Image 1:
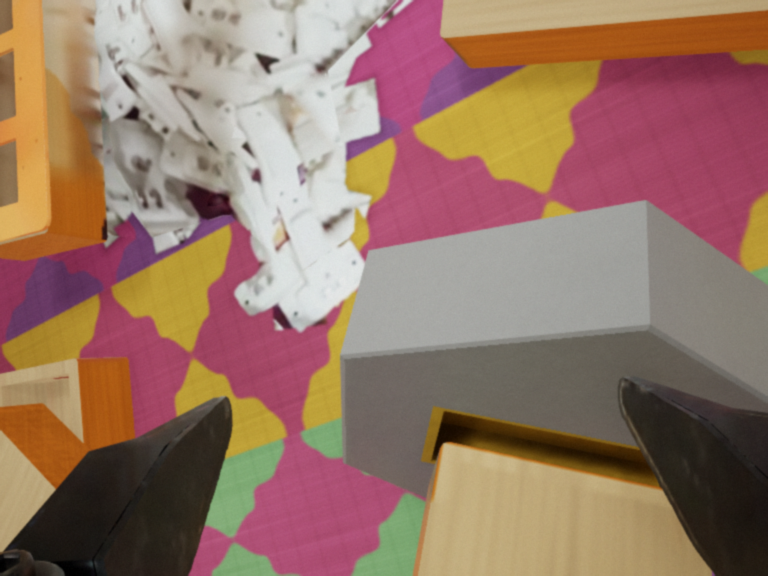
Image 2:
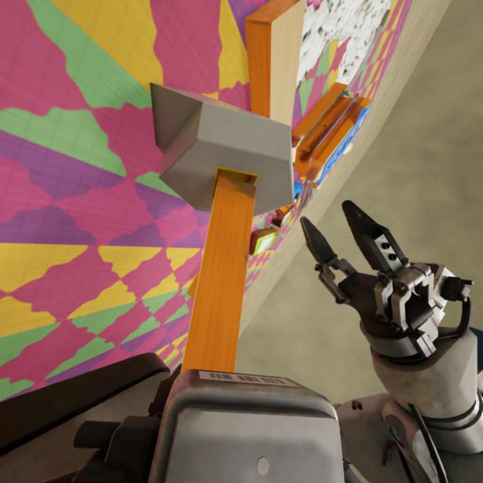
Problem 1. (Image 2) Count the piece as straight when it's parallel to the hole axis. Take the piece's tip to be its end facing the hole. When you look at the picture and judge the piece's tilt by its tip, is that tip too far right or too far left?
The tip is too far right.
